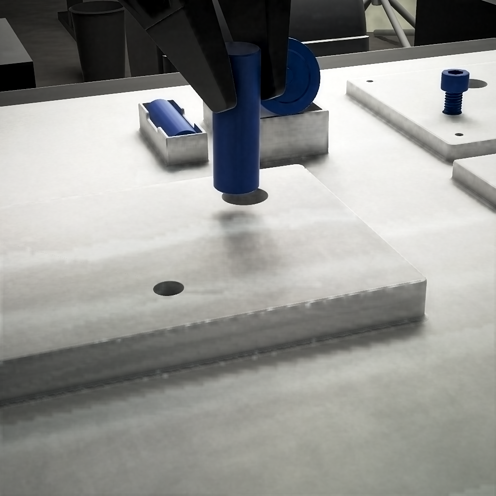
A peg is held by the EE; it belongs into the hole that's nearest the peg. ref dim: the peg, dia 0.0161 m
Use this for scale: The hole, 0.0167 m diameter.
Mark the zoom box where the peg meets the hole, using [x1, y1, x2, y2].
[90, 10, 380, 300]
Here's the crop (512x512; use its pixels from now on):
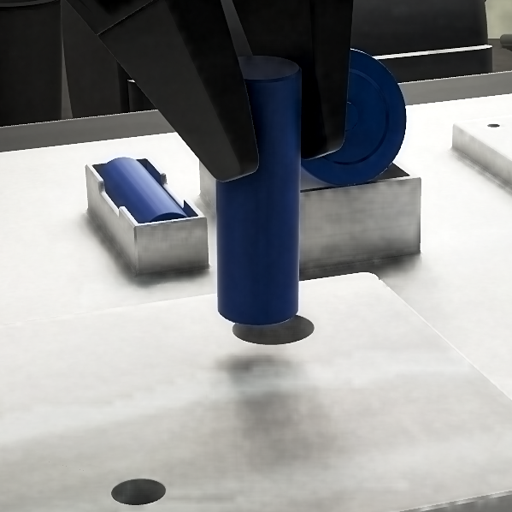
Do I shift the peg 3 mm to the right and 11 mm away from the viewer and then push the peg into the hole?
Not yet. Swing the peg's top 2.5° away from the viewer, pivoting on its bottom. Then make that move, and push it straight in.
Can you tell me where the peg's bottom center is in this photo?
(258, 310)
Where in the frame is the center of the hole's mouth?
(273, 327)
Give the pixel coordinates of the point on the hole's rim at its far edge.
(272, 312)
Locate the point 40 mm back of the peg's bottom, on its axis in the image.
(258, 114)
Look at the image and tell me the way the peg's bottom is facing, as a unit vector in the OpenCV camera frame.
[-0.01, 0.88, 0.48]
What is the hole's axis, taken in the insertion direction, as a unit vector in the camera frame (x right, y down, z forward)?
[0.02, 0.90, 0.44]
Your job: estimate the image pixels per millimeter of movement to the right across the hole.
4.8
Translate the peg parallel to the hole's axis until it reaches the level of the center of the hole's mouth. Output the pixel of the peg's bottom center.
(259, 349)
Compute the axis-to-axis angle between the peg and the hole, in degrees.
2.9°
